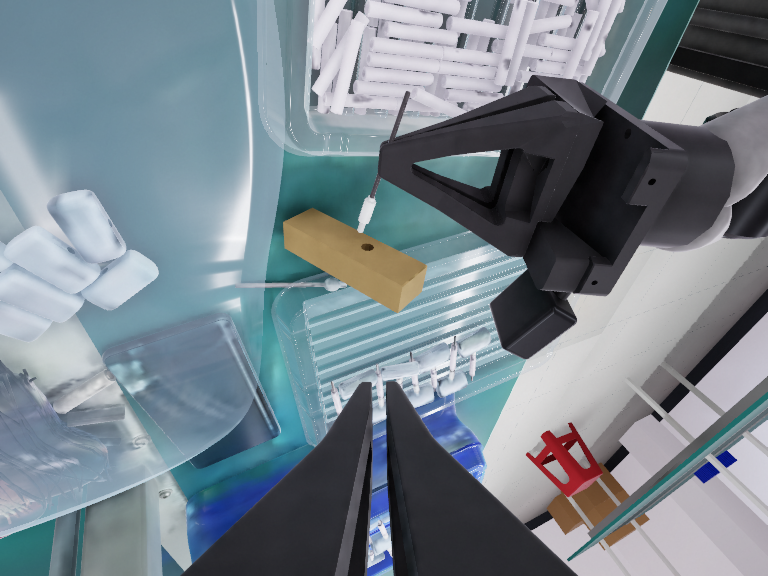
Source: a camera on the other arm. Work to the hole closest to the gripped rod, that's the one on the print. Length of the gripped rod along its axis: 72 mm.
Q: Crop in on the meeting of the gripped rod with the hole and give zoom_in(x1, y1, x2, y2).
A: zoom_in(320, 170, 430, 280)
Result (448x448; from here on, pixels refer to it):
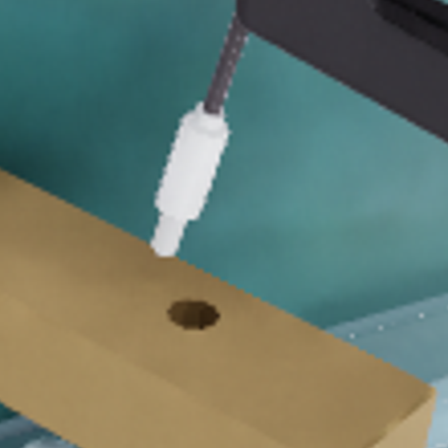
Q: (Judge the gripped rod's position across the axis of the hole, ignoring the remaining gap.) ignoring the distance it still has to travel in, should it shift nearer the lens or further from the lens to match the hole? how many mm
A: nearer the lens, 3.6 mm
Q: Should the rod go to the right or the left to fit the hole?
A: It should go to the right.
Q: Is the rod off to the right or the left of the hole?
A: It's off to the left.
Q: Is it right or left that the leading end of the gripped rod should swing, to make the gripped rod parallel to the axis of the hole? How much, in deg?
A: right, 12°
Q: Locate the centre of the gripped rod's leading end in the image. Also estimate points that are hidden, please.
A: (162, 250)
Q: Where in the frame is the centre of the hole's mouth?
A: (193, 314)
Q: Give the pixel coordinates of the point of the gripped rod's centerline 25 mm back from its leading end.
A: (221, 80)
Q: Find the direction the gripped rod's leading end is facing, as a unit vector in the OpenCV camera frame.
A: [-0.32, 0.72, 0.61]
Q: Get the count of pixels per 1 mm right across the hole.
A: 7.7
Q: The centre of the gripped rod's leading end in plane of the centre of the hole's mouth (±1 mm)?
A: no
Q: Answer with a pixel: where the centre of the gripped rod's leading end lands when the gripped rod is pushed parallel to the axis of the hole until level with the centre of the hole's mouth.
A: (159, 295)
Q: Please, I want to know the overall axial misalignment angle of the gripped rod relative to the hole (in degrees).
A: 12°
